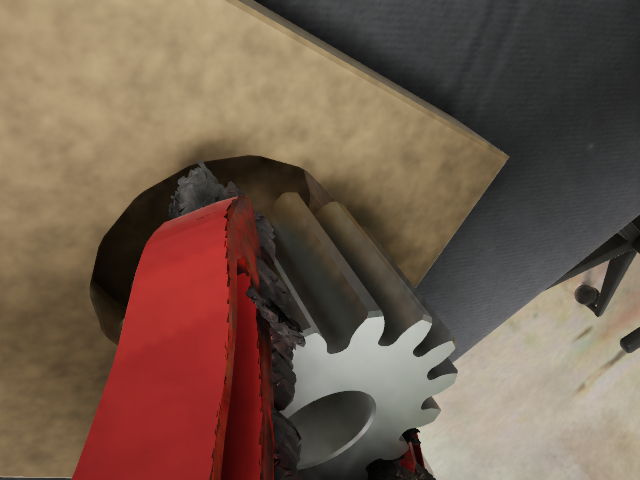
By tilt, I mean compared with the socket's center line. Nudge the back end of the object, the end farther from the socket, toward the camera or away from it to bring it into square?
Toward the camera
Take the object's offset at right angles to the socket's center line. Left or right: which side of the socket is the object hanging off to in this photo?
right
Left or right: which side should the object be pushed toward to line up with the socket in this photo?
left
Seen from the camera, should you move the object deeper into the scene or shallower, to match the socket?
Shallower
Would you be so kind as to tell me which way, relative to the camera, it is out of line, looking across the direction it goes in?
Away from the camera
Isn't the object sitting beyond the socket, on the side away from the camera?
Yes
